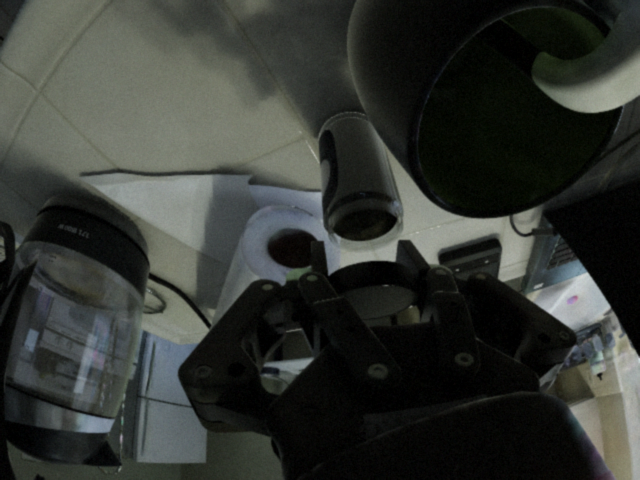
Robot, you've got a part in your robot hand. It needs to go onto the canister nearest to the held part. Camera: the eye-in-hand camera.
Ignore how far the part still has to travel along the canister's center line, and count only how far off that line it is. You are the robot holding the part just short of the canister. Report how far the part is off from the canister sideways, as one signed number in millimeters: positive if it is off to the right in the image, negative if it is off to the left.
-2.6 mm
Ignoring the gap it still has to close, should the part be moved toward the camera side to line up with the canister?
Yes
